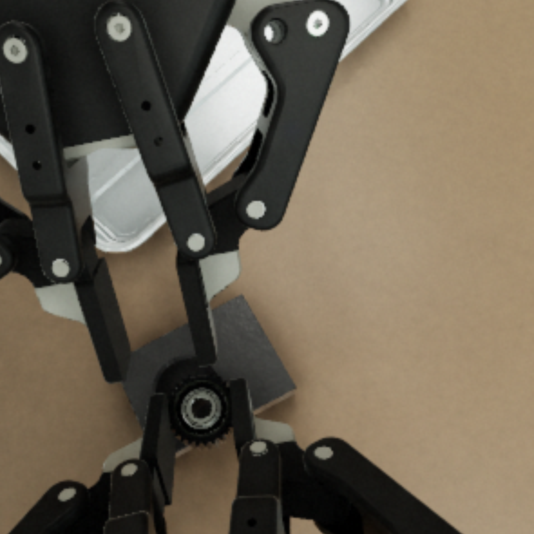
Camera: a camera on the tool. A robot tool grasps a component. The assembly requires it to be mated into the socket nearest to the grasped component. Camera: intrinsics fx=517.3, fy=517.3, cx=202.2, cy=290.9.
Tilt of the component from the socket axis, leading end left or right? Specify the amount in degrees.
right, 2°

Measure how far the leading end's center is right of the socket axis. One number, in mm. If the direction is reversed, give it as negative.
+10.1

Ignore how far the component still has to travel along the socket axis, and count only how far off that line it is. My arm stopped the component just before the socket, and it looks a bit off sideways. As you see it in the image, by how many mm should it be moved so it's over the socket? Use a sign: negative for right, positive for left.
+10.1 mm

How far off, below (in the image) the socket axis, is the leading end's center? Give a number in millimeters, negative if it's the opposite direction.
+12.3

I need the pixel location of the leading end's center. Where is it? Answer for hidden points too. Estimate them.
(205, 414)

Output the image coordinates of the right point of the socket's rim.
(220, 388)

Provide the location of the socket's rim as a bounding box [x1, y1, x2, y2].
[152, 355, 220, 424]

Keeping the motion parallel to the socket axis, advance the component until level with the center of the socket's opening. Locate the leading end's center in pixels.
(209, 417)

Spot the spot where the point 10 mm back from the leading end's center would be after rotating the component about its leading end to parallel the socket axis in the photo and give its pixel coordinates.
(202, 411)

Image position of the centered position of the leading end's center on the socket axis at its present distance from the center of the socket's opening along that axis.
(181, 383)

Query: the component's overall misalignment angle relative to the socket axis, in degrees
5°

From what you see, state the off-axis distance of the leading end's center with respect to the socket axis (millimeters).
15.9 mm
